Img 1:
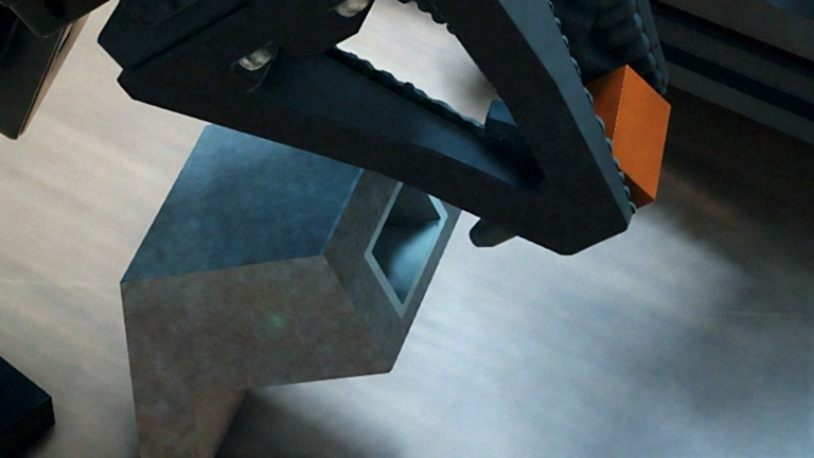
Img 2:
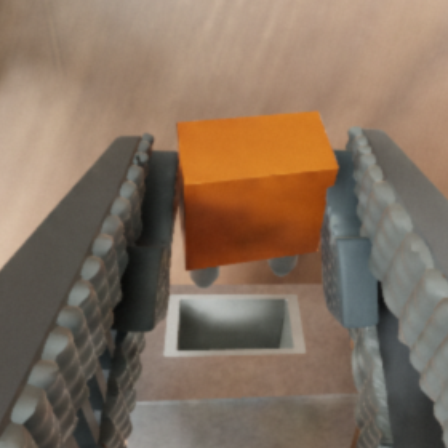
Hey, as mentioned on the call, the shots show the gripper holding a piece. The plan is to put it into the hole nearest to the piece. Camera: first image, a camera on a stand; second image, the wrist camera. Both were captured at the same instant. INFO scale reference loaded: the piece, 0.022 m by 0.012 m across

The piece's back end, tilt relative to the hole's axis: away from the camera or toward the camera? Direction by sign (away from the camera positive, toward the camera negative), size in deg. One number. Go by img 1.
-8
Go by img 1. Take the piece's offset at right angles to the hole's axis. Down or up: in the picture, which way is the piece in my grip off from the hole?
up
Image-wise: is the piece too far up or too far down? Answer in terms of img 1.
Too far up
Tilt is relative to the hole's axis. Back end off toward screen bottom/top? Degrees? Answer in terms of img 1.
Toward screen top, 14°
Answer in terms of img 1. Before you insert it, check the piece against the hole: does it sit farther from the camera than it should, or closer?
Closer
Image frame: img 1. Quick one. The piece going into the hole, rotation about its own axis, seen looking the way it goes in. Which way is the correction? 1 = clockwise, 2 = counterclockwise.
1
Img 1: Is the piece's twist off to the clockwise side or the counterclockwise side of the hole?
counterclockwise
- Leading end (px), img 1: [481, 207]
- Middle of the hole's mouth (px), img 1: [407, 234]
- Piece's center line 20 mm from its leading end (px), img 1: [568, 166]
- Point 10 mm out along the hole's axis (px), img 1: [455, 228]
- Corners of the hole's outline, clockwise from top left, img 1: [411, 165], [441, 218], [402, 305], [371, 252]
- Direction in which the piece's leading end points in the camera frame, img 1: [-0.72, 0.34, 0.60]
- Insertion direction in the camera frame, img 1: [-0.85, 0.12, 0.51]
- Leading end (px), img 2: [243, 274]
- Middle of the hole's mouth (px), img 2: [235, 323]
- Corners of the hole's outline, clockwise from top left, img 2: [179, 299], [287, 298], [294, 348], [176, 350]
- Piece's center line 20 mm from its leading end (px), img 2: [249, 210]
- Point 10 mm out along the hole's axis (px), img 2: [239, 286]
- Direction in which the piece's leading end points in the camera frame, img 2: [-0.13, 0.73, 0.67]
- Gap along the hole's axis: 16.9 mm
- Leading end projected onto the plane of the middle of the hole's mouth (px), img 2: [235, 338]
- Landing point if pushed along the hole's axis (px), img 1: [398, 219]
